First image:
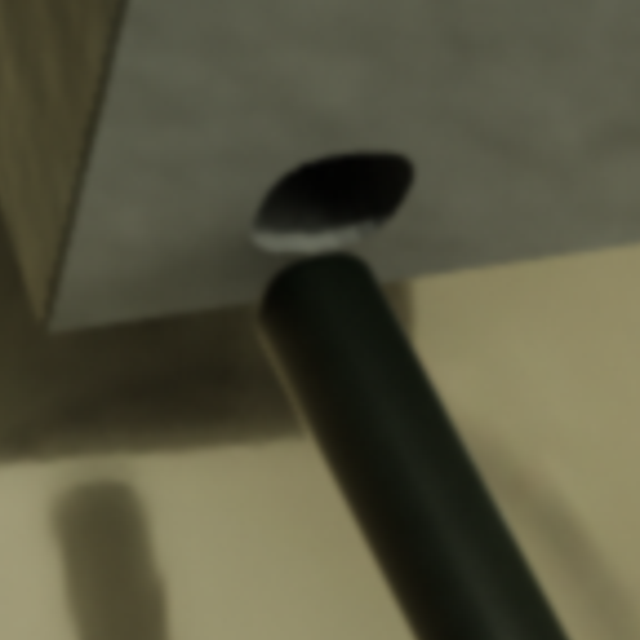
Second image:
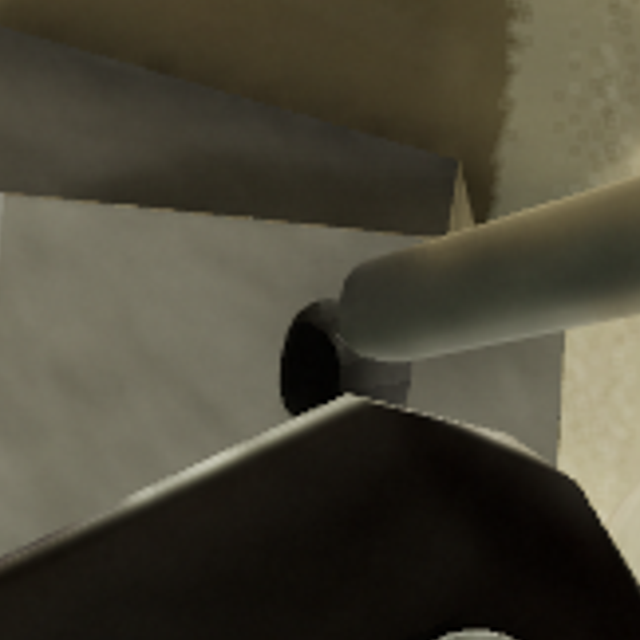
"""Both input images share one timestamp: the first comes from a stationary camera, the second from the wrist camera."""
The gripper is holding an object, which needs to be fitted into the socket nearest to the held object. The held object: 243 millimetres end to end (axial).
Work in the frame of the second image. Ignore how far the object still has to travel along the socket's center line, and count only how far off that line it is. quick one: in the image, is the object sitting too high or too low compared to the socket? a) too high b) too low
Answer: a

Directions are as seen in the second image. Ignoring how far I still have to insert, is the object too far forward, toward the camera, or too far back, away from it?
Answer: It's too far back.

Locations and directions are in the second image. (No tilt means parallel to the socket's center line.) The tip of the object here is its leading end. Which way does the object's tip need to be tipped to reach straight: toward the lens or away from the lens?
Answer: Toward the lens, by 6°.

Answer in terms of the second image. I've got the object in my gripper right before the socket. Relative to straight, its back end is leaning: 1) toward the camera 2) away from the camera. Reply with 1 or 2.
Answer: 1
